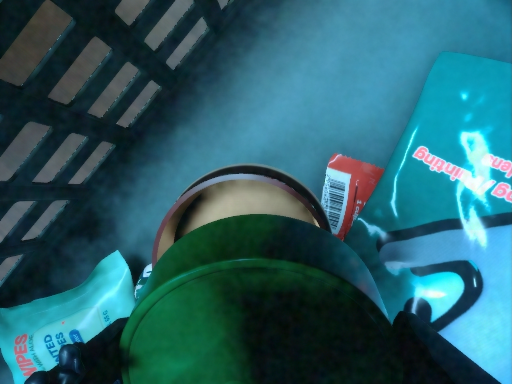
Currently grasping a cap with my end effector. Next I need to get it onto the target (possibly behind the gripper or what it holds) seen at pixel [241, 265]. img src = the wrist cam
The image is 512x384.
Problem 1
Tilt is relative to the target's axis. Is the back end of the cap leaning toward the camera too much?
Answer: No

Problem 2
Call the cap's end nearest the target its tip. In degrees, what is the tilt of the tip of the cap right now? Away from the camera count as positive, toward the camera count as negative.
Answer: -18°

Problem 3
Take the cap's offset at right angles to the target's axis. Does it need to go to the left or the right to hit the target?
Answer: left

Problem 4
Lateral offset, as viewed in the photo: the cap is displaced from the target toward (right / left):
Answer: Right

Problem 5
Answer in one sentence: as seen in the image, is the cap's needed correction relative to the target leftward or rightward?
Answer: Its needed correction is leftward.

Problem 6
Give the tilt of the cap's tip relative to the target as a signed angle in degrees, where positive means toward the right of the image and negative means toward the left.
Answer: -4°

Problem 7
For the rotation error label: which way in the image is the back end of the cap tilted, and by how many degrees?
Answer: Right, 4°

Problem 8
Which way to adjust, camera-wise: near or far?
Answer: Near.

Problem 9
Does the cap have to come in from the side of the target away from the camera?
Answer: Yes

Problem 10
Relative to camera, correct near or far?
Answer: Near
